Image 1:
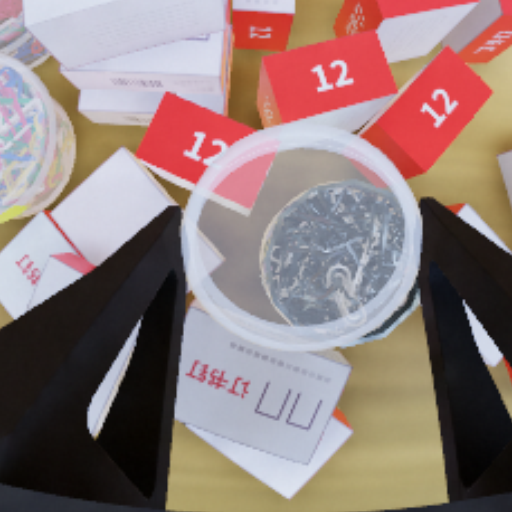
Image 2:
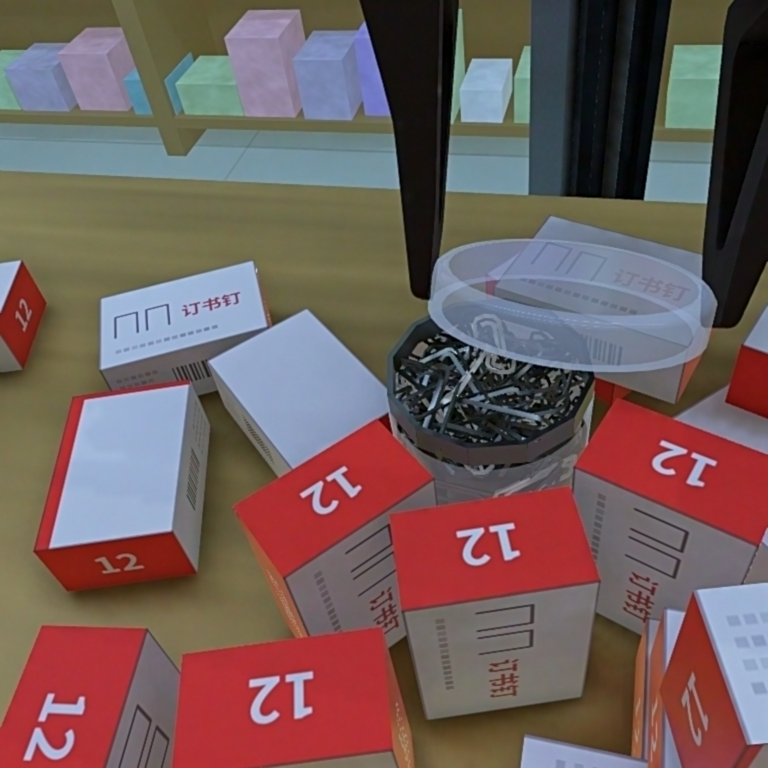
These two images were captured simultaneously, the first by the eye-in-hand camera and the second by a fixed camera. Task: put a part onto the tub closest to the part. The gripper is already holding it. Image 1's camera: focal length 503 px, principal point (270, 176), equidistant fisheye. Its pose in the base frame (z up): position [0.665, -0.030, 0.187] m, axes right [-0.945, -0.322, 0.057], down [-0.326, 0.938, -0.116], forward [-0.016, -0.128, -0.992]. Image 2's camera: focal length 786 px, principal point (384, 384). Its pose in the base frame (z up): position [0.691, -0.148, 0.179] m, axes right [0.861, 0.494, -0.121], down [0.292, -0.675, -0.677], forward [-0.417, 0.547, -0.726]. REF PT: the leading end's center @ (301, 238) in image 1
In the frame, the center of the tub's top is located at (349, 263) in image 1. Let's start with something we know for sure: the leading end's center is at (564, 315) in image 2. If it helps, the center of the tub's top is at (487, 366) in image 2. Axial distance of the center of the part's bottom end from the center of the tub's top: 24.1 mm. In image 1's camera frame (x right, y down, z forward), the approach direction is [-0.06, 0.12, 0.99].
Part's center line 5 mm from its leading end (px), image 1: (301, 247)
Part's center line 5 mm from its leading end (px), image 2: (567, 292)
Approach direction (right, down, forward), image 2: [0.12, 0.68, 0.73]
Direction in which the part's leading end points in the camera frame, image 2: [-0.05, 0.91, 0.42]
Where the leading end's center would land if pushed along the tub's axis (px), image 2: (559, 395)
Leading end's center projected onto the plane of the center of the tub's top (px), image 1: (291, 238)
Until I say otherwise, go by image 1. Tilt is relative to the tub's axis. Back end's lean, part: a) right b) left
b
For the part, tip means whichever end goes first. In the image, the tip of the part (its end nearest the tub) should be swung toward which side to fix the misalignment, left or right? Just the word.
left
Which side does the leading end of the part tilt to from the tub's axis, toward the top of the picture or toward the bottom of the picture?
Up
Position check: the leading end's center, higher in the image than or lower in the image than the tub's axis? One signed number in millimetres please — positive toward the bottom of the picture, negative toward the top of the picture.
-8
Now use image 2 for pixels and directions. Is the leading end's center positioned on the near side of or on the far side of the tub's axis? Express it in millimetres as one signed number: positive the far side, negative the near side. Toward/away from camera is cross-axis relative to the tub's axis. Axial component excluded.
-9
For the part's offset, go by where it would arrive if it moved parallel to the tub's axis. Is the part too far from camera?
No
